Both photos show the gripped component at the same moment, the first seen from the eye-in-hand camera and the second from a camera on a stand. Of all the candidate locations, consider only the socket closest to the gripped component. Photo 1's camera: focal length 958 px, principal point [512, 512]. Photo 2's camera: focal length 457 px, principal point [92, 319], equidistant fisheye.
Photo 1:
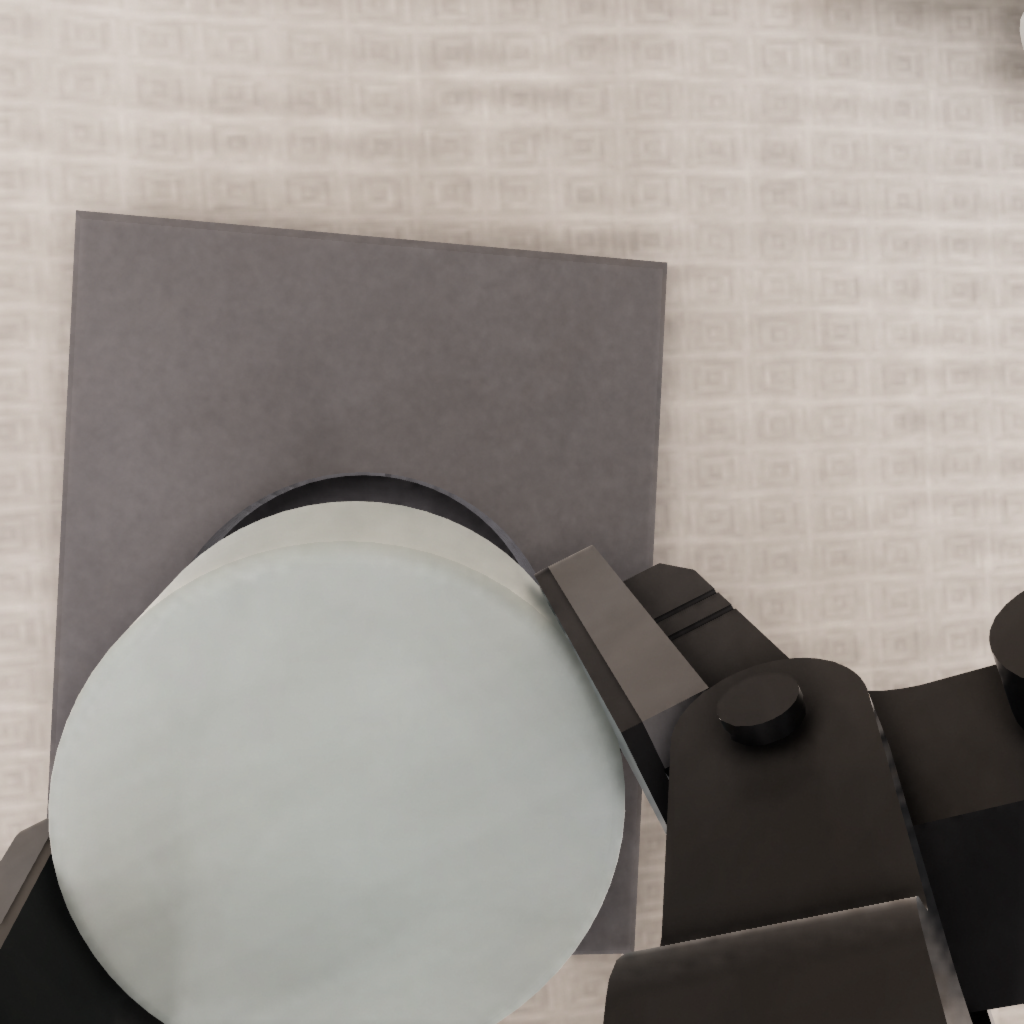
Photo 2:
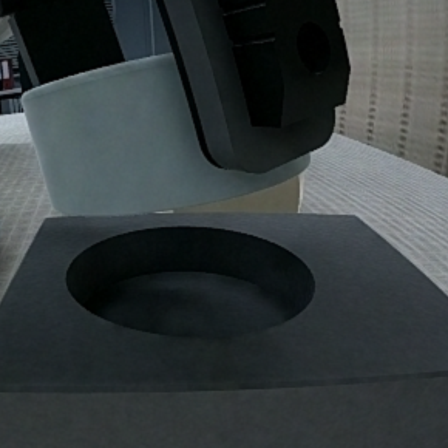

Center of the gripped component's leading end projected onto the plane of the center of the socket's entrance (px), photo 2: [178, 267]
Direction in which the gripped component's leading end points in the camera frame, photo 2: [0.24, 0.85, 0.47]
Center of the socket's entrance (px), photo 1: [363, 672]
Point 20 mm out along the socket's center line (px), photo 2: [192, 176]
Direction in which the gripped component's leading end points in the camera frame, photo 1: [-0.11, -0.18, 0.98]
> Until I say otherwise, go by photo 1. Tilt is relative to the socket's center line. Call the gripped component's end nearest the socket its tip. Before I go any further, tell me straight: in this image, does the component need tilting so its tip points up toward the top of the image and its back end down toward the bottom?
No
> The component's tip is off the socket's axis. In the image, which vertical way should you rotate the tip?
Down
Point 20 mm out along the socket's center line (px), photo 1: [362, 702]
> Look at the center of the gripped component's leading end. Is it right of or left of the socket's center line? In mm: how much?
Left, 0.5 mm
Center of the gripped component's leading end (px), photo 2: [178, 172]
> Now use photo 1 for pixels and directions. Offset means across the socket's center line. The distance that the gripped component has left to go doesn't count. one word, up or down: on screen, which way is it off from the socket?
down
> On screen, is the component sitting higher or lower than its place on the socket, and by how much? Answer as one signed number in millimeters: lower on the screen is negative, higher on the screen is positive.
-2.5 mm
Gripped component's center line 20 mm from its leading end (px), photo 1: [347, 814]
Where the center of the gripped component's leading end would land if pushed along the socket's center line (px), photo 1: [359, 691]
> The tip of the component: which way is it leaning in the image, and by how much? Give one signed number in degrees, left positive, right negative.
-2°
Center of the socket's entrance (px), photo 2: [190, 268]
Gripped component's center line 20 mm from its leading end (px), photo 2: [157, 72]
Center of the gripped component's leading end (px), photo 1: [357, 726]
